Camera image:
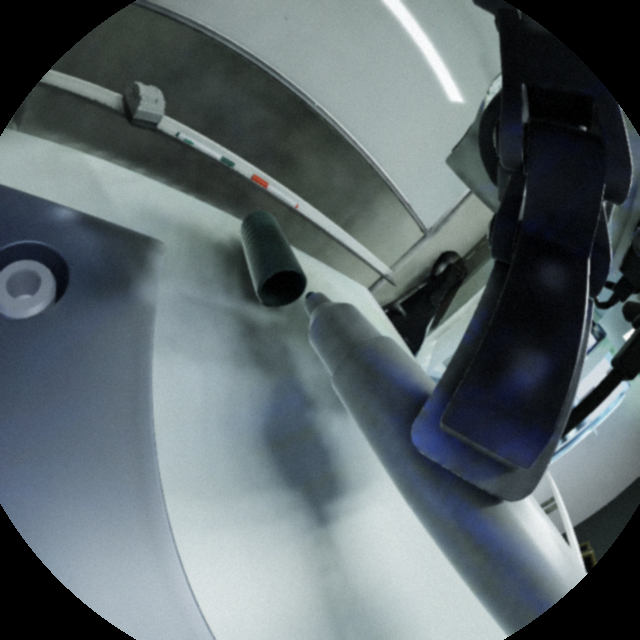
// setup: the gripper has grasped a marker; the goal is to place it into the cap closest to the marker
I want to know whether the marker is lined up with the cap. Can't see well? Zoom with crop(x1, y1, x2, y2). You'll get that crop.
crop(220, 210, 390, 380)
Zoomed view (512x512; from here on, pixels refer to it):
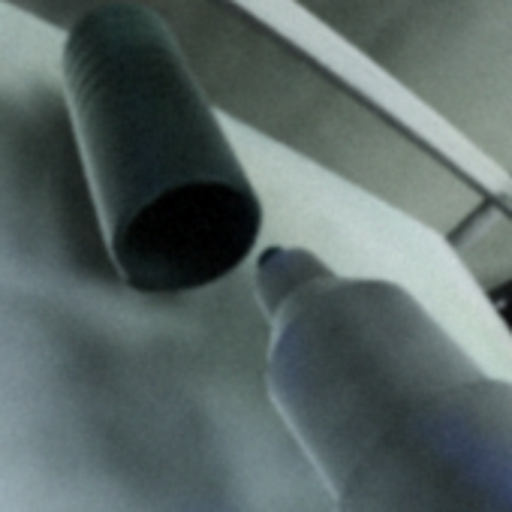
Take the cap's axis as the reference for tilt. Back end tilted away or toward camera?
toward
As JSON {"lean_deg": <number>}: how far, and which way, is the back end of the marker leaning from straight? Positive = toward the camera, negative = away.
{"lean_deg": 9.0}
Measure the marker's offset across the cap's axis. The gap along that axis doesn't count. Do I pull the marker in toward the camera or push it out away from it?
Push it out away from the camera, 1.5 mm.
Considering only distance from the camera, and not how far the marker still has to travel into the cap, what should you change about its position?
Move it farther from the camera
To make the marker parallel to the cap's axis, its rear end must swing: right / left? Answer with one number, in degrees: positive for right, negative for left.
-7.4
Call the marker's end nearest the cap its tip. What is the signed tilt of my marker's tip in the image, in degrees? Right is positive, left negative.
-7.4°
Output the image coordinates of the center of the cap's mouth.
(190, 238)
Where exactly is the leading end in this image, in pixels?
(268, 255)
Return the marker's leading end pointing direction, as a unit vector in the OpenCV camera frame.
[-0.44, -0.59, 0.68]
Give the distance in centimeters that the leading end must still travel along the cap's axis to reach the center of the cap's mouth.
0.82 cm
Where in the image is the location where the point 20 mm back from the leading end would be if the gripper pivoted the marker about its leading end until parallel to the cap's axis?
(348, 415)
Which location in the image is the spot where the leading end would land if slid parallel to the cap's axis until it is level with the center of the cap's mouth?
(243, 203)
